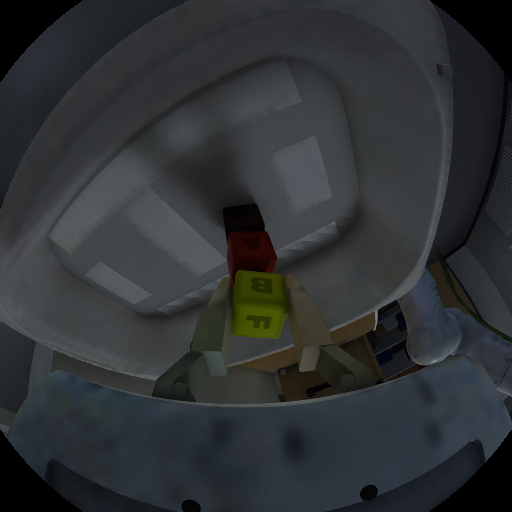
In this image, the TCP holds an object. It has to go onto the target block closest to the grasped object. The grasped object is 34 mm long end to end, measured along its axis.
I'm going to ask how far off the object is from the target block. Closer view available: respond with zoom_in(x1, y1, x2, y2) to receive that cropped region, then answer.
zoom_in(190, 230, 310, 350)
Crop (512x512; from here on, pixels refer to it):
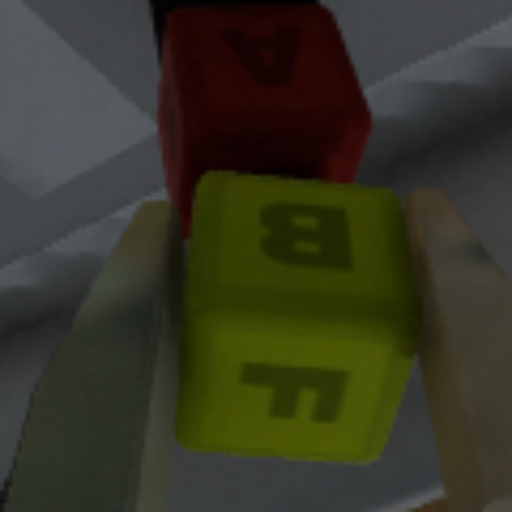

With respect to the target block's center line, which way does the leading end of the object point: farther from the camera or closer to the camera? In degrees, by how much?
farther, 19°

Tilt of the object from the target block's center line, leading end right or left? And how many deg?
right, 8°

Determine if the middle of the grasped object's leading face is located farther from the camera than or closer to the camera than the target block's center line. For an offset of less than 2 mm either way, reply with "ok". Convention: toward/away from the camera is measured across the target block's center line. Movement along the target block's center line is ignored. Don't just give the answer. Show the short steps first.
Leading end at [288, 251], target block at [273, 189]
Gap along the axis ≈ 13.9 mm
Pushed straight on, it lands at [272, 189]
Its miss has a component of 0.4 px closer to the camera
Scale that way ≈ 3.19 px/mm
Offset = 0.4 / 3.19 = 0.1 mm
Answer: ok

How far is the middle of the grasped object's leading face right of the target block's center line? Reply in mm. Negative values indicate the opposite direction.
-0.1

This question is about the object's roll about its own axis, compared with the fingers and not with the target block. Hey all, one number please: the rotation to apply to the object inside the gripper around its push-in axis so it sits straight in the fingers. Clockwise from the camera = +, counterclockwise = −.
-10°

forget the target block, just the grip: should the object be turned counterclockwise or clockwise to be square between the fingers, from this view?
counterclockwise

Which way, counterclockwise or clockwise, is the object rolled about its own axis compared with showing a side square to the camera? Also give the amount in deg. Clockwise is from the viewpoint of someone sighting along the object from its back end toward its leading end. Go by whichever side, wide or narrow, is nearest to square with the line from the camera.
clockwise, 9°
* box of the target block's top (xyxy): [180, 126, 374, 246]
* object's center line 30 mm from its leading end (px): [291, 376]
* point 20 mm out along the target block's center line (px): [296, 280]
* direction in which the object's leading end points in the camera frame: [-0.01, -0.50, 0.86]
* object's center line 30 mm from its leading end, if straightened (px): [328, 404]
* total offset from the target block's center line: 0.2 mm
